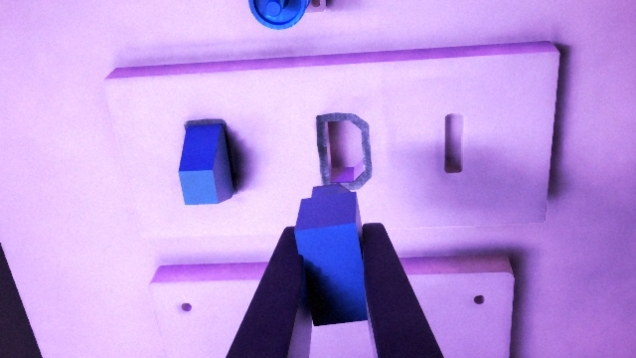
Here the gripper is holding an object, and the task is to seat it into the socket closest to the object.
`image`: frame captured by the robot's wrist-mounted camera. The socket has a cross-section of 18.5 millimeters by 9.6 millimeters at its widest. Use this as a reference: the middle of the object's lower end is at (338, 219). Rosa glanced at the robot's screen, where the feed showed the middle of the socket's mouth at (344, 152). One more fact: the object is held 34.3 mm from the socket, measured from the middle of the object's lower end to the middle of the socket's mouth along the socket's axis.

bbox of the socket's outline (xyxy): [325, 120, 363, 183]
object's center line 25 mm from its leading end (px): (334, 275)
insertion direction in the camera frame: [0.07, -0.47, 0.88]
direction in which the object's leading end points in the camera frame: [0.06, -0.36, 0.93]
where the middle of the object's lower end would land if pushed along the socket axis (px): (343, 153)

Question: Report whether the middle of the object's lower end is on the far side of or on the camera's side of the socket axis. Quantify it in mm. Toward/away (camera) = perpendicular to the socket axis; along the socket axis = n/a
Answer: far side, 0.3 mm

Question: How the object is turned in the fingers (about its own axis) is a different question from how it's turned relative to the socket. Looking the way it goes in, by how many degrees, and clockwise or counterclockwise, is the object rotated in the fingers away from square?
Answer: It's rotated 5° counterclockwise away from square.

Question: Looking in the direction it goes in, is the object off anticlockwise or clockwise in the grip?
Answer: anticlockwise

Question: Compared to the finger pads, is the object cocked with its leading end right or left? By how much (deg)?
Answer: 0°

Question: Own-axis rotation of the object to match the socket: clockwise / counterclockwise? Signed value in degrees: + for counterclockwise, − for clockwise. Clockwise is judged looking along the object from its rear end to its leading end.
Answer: -5

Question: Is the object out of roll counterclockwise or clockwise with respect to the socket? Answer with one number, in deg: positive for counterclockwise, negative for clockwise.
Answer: +5

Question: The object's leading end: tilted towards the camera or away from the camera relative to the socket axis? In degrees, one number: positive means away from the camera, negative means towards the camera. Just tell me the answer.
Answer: +7
